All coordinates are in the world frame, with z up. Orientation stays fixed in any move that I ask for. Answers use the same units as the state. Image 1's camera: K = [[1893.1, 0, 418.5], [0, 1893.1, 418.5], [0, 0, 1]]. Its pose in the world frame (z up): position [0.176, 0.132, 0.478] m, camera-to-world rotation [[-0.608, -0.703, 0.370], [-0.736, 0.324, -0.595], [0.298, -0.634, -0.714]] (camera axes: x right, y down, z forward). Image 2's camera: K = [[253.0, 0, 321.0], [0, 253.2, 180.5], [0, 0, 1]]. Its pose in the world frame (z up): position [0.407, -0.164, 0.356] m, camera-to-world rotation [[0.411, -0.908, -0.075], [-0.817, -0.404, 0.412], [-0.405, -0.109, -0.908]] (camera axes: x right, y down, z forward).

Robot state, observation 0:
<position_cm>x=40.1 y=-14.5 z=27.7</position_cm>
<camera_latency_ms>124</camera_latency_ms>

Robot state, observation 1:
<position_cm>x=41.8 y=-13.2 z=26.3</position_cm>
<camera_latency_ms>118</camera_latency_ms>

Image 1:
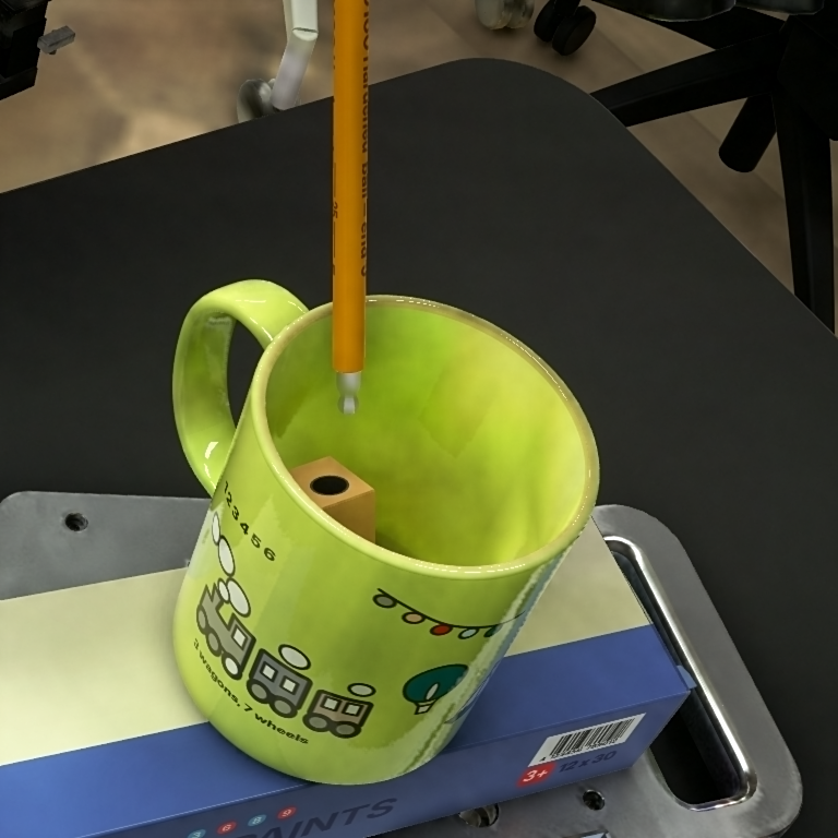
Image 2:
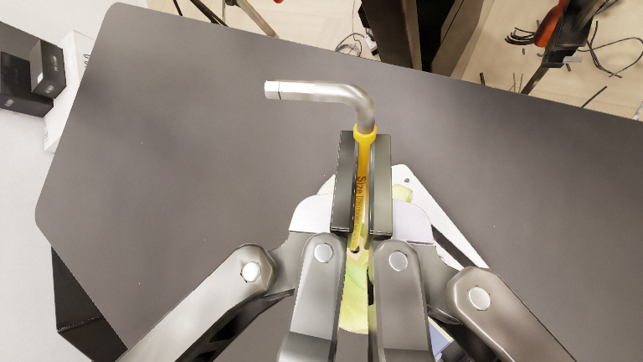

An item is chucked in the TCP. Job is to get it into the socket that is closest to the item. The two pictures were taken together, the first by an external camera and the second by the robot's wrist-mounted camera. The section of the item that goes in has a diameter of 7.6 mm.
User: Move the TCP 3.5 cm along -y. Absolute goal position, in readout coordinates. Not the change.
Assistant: x=41.8 y=-16.7 z=26.3
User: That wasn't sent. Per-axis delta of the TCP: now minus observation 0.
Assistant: x=1.7 y=1.3 z=-1.4
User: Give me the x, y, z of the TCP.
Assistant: x=41.8 y=-13.2 z=26.3
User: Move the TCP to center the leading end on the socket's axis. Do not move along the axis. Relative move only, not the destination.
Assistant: x=0.4 y=0.3 z=-0.2
